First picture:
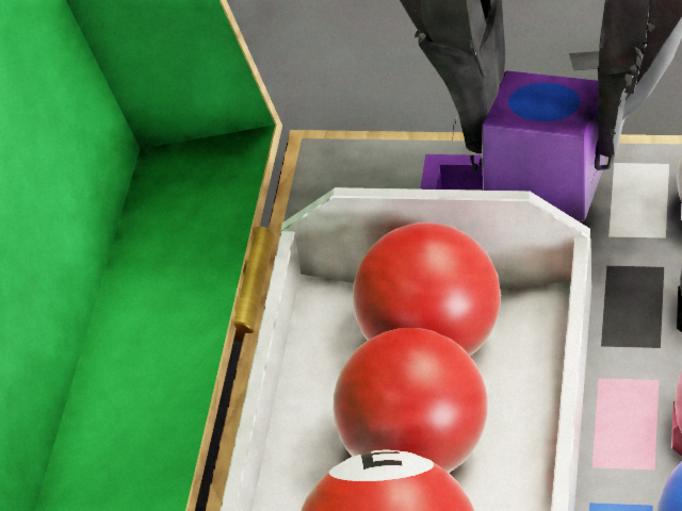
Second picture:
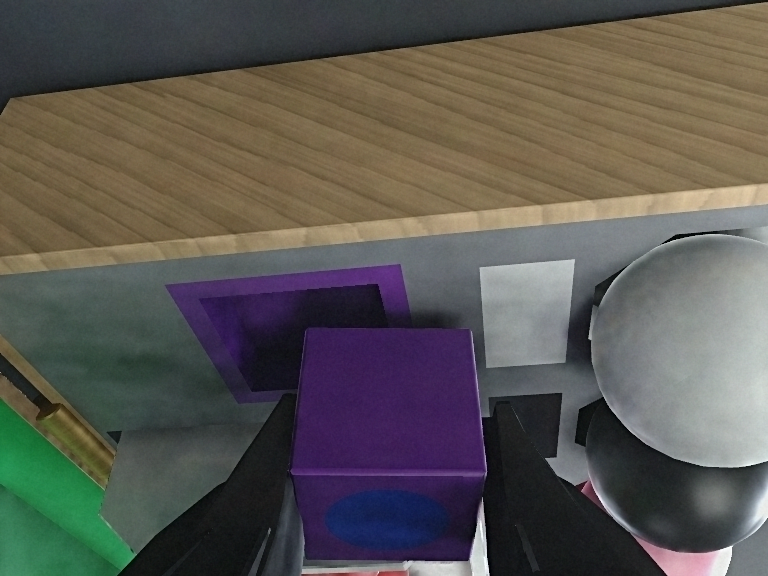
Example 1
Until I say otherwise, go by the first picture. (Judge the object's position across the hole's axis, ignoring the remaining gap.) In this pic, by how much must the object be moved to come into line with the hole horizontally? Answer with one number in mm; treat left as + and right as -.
+12 mm

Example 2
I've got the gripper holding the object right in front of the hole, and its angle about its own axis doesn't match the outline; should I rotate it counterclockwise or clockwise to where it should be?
Rotate it 7° counterclockwise.

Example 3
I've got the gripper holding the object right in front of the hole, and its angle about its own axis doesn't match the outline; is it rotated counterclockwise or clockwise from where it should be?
It's rotated 7° clockwise from where it should be.

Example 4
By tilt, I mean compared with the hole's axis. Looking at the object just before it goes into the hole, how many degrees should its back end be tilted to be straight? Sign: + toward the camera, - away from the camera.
+6°

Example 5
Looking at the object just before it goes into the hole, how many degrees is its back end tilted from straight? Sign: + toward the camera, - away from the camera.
-6°

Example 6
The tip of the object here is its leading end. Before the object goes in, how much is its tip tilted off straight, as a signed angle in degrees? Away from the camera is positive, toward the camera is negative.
-6°

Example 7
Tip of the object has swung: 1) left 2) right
1

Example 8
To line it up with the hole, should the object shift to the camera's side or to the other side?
the other side

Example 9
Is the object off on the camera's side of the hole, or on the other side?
the camera's side
